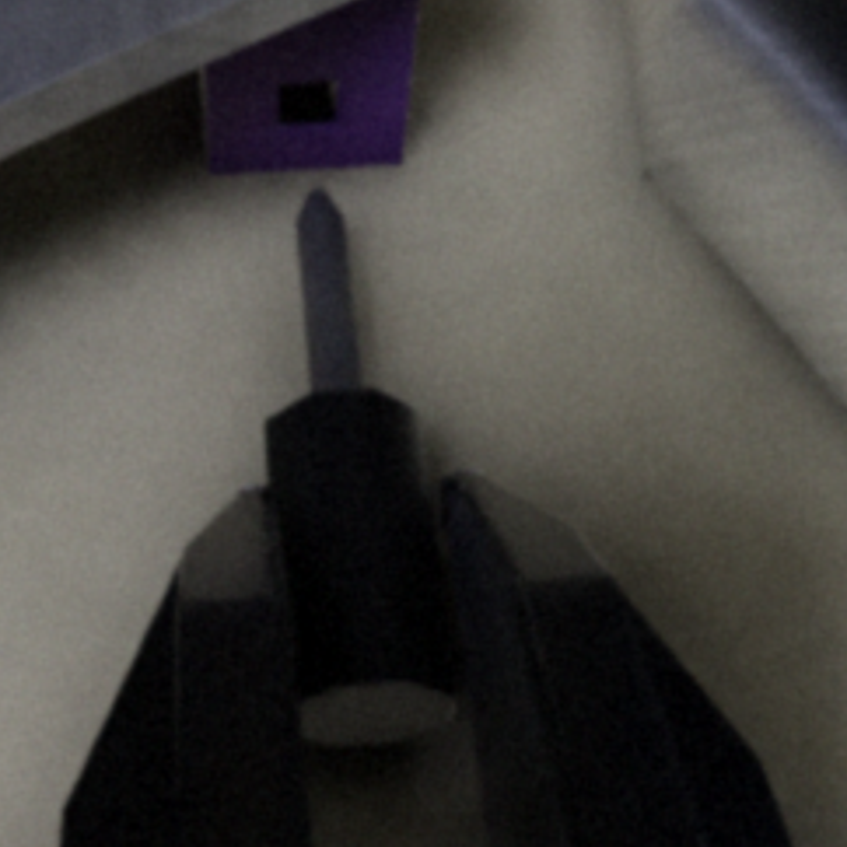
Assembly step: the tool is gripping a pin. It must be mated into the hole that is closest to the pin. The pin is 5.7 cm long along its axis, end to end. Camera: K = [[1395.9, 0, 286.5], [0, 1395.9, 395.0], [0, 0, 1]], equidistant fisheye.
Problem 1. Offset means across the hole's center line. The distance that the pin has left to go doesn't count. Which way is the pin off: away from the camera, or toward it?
away

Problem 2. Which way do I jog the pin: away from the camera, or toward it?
toward

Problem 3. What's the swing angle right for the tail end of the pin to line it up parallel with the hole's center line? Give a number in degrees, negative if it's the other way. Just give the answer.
1.2

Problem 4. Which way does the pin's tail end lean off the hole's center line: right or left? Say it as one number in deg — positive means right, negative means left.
-1.2
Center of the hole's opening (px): (308,107)
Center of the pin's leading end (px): (317,193)
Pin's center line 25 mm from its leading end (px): (337,392)
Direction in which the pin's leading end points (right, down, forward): [-0.06, -0.83, 0.56]
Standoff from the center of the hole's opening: 10 mm
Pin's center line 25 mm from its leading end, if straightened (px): (343,393)
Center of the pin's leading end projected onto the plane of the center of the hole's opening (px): (307,123)
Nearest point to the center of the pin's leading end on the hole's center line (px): (317,177)
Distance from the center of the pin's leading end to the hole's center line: 2 mm
